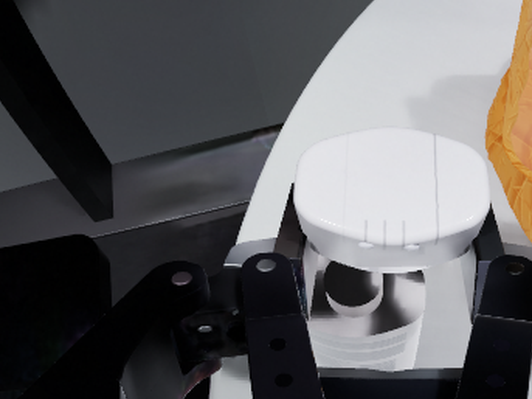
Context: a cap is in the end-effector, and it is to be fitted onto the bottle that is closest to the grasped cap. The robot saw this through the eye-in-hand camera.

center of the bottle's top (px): [352, 278]
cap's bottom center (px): [390, 217]
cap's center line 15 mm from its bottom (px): [392, 192]
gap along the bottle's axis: 31.3 mm
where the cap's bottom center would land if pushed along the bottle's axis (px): [389, 261]
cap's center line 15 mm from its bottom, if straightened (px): [390, 190]
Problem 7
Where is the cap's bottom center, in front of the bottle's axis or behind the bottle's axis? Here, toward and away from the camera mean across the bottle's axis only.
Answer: behind
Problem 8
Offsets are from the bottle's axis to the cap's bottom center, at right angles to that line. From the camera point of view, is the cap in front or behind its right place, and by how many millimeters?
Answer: Behind, 5.1 mm
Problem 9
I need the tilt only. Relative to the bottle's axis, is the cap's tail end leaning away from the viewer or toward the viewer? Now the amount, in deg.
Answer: 1.6° toward
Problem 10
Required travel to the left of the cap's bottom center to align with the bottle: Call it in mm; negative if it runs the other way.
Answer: 11.4
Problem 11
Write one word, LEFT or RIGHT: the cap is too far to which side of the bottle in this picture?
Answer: RIGHT
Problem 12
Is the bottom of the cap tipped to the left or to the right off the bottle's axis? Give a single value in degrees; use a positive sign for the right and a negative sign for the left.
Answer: -1.1
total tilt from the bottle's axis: 2.0°
